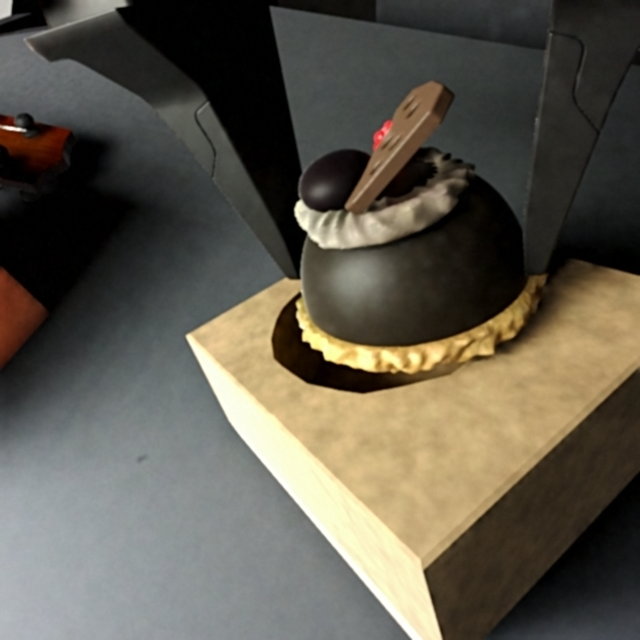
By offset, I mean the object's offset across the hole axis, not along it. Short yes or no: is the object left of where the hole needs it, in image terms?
No

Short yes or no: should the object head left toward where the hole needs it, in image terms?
Yes

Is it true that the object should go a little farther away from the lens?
Yes

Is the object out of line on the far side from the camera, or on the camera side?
On the camera side, 1.4 mm.
